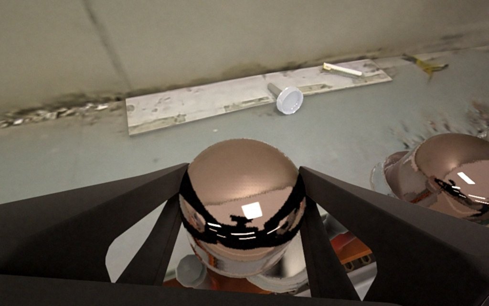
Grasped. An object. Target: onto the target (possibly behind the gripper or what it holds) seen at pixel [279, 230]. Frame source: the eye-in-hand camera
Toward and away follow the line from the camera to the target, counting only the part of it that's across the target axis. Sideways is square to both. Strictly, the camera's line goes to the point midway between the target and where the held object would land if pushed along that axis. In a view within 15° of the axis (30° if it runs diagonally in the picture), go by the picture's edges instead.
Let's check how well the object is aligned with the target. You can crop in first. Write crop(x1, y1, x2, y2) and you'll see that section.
crop(70, 36, 340, 306)
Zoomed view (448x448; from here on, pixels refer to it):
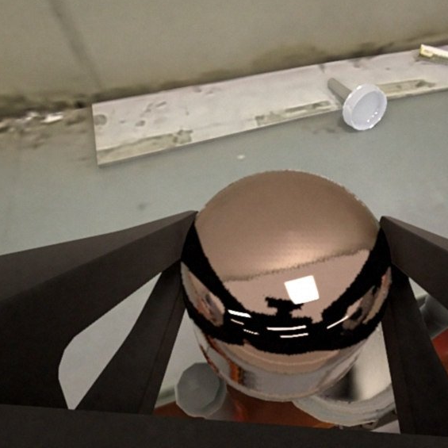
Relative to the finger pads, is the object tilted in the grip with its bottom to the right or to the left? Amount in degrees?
1 degree left
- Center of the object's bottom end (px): [282, 301]
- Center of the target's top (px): [348, 322]
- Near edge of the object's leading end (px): [245, 394]
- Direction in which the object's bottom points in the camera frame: [-0.06, 0.61, 0.79]
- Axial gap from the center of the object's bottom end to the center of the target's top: 4.4 mm
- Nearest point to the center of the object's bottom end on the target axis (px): [350, 318]
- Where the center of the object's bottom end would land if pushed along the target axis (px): [281, 306]
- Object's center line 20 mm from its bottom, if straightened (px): [284, 276]
